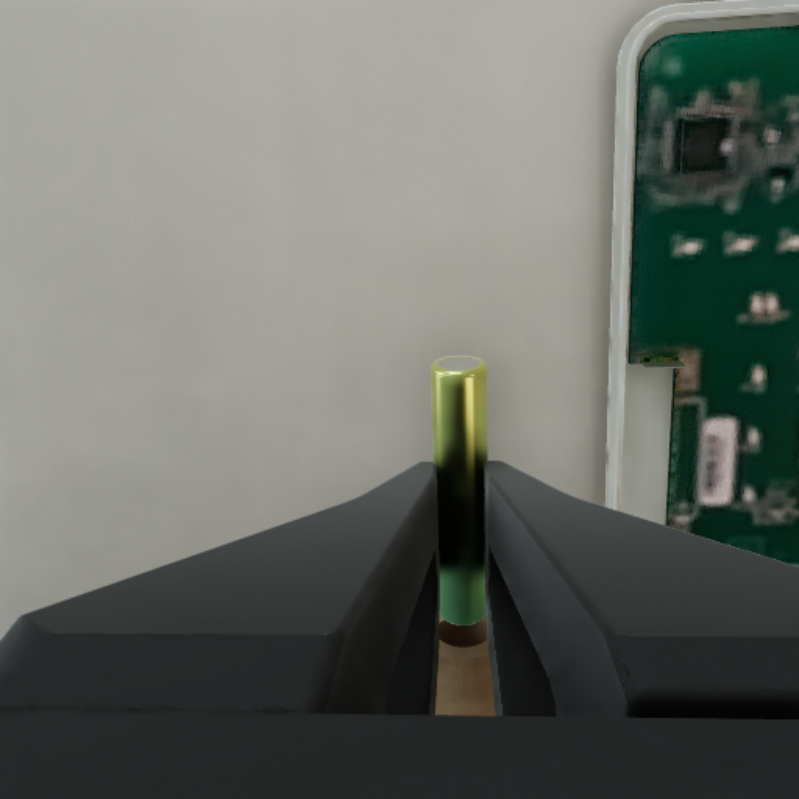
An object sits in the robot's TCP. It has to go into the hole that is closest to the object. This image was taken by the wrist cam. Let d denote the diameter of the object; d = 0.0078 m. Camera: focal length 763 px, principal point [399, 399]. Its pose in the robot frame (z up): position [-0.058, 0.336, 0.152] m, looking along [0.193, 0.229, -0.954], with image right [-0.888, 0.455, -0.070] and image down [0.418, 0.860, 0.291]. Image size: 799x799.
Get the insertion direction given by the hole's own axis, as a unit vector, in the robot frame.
[0.41, 0.91, 0.00]
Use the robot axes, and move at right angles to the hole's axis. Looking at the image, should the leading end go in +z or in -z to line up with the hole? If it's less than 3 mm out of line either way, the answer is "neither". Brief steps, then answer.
Move right ≈ 0.0 mm, along [-0.91, 0.41, -0.01]
Move away from the camera ≈ 5.2 mm, along [0.01, 0.00, -1.00]
z: 0.0 × -0.01 + 5.2 × -1.0 = -5.2 mm
Final answer: -z
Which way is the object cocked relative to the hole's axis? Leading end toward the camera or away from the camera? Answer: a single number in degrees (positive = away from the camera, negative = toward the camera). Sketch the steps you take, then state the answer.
Leading end at [462, 615]
30 mm back along its center line: [460, 440]
If it were straight, that would be at [456, 433]
The difference has a component of 6.0 px toward the camera
At about 2.37 px/mm, that's 6.0 / 2.37 = 2.5 mm
Its tail end leans asin(2.5 / 30) = 5° that way, so its leading end points away from the camera
Final answer: 5
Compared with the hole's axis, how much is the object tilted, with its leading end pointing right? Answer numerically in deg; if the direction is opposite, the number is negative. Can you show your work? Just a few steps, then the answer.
Leading end at [462, 615]
30 mm back along its center line: [460, 440]
If it were straight, that would be at [456, 433]
The difference has a component of 2.9 px right
At about 7.04 px/mm, that's 2.9 / 7.04 = 0.4 mm
Its tail end leans asin(0.4 / 30) = 1° that way, so its leading end points left
Final answer: -1
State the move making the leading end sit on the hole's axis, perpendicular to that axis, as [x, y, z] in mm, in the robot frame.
[0.1, 0.0, -5.2]
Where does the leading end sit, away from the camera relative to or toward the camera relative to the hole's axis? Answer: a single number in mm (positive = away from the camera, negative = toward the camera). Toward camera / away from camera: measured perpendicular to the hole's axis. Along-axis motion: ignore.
-5.2
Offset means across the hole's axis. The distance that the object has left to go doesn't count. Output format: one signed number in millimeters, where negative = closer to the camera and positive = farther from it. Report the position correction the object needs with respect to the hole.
5.2
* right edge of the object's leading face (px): [488, 615]
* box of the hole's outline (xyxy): [436, 615, 490, 647]
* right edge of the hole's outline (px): [491, 630]
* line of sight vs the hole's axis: 56°
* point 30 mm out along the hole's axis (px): [457, 460]
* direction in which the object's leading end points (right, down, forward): [0.04, 0.93, 0.37]
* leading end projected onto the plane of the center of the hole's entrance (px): [464, 649]
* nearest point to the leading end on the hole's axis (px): [462, 597]
